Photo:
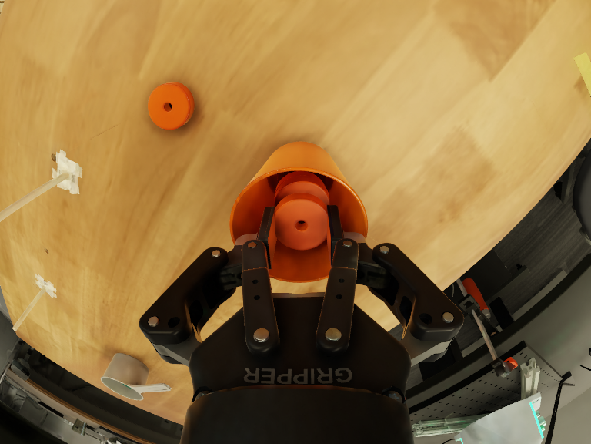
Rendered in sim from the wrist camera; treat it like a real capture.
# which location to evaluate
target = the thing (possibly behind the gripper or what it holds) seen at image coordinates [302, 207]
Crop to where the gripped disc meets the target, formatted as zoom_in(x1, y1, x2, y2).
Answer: zoom_in(240, 130, 370, 260)
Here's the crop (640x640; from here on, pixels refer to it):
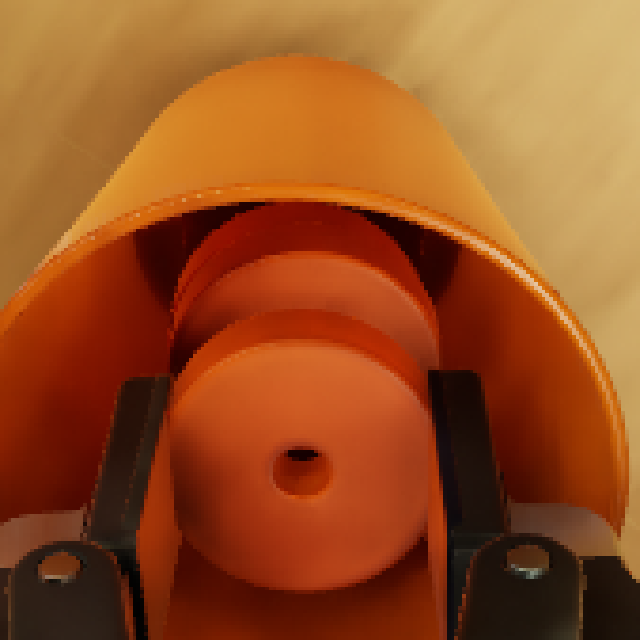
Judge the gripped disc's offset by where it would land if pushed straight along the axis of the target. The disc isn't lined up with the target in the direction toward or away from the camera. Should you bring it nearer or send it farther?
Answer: Nearer
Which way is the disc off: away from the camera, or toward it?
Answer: away
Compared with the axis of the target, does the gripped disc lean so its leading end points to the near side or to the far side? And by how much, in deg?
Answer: far side, 4°
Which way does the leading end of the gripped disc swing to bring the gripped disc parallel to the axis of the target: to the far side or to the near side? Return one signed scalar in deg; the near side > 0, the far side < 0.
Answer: 4
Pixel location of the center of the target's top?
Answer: (305, 379)
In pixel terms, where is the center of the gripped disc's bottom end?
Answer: (302, 435)
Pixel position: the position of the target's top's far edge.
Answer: (303, 495)
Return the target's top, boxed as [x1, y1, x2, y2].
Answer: [166, 252, 443, 494]
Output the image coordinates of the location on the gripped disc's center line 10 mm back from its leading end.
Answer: (302, 473)
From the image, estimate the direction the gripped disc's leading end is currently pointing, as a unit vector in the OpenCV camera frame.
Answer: [0.03, -0.48, 0.88]
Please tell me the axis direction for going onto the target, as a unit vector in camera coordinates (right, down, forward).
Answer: [0.03, -0.54, 0.84]
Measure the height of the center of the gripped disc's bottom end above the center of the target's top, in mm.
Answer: 3 mm
